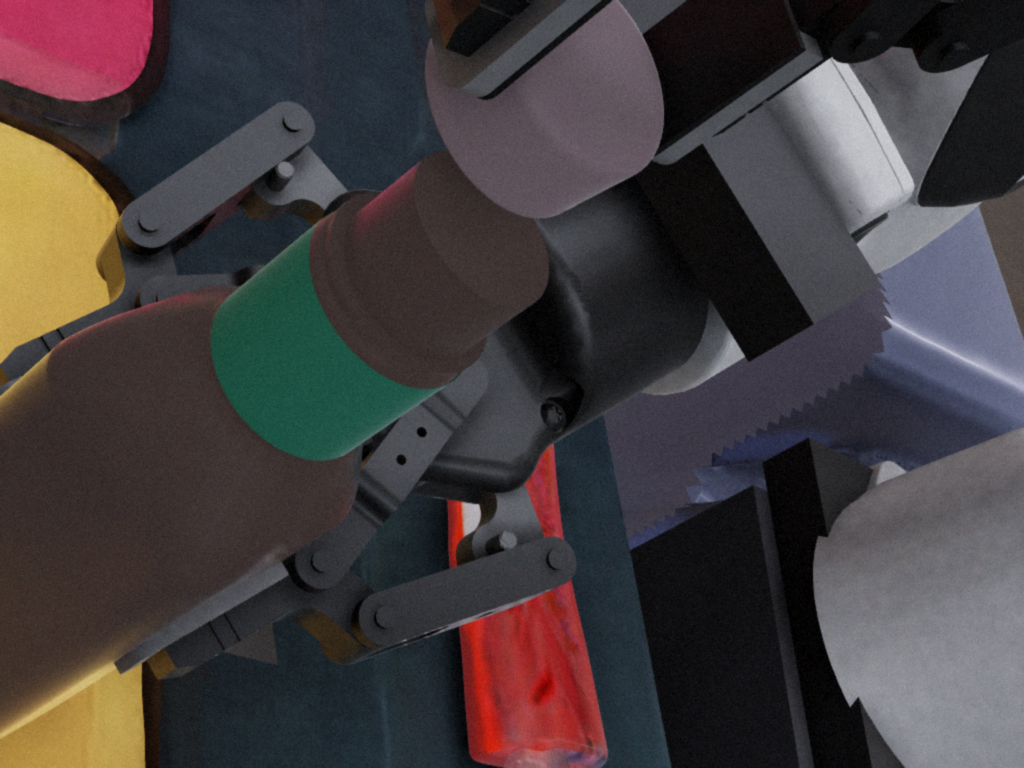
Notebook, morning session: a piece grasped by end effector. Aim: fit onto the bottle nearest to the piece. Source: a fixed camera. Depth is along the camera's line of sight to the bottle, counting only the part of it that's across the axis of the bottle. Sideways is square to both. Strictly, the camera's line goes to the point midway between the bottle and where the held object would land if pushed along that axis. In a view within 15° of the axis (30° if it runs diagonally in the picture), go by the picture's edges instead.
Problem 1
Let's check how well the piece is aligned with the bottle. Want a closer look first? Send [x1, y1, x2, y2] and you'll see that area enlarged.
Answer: [270, 0, 710, 440]
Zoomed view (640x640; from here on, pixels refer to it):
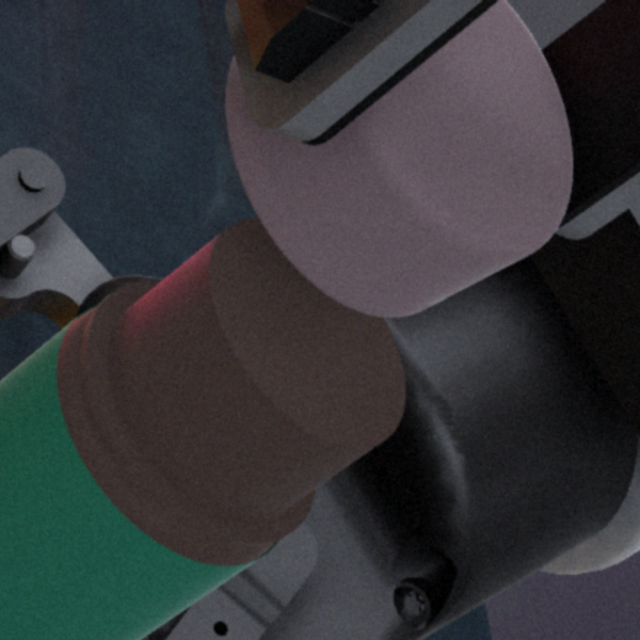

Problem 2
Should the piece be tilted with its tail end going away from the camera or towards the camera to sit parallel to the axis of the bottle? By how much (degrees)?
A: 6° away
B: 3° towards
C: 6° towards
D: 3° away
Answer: A

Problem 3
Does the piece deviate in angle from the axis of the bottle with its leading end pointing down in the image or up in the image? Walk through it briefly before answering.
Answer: Leading end at (345, 164)
20 mm back along its center line: (468, 96)
If it were straight, that would be at (462, 70)
The difference has a component of 24.3 px down in the image
At about 8.81 px/mm, that's 24.3 / 8.81 = 2.8 mm
Its tail end leans asin(2.8 / 20) = 8° that way, so its leading end points up in the image
So: Up

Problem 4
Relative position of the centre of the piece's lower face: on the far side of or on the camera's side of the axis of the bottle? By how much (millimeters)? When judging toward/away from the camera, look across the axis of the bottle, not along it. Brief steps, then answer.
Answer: Leading end at (345, 164), bottle at (311, 330)
Gap along the axis ≈ 11.2 mm
Pushed straight on, it lands at (284, 214)
Its miss has a component of 49.7 px away from the camera
Scale that way ≈ 4.54 px/mm
Offset = 49.7 / 4.54 = 10.9 mm
So: Far side, 10.9 mm

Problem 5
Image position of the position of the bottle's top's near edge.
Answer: (252, 380)

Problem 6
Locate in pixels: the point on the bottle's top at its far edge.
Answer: (366, 284)

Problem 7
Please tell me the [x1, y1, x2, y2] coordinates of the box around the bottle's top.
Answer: [211, 217, 408, 445]

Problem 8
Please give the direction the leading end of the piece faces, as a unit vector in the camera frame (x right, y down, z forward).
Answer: [-0.70, 0.28, 0.66]

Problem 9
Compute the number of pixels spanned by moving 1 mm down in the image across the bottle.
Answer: 8.4
